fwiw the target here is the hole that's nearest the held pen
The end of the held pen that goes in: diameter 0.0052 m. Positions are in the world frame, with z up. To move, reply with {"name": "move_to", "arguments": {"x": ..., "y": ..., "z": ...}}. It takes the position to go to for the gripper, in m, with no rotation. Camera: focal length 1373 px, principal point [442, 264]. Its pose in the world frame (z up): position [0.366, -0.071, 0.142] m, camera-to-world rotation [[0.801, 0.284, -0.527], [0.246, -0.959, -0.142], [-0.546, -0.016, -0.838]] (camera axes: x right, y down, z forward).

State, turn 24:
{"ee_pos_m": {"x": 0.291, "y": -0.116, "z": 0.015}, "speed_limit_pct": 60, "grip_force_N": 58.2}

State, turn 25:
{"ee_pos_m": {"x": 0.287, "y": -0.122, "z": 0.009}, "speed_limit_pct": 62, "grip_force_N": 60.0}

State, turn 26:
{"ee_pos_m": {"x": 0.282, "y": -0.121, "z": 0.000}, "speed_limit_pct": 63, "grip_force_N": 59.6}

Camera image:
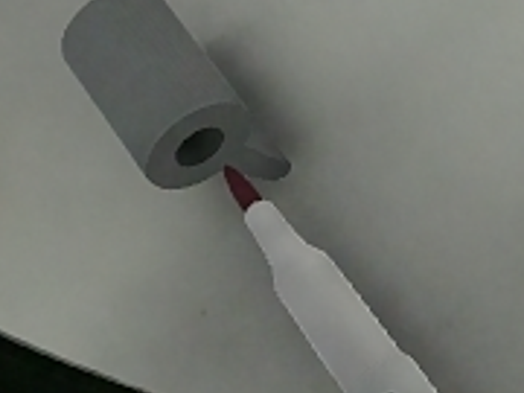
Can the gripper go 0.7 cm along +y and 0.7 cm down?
{"name": "move_to", "arguments": {"x": 0.282, "y": -0.114, "z": -0.007}}
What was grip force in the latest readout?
59.6 N
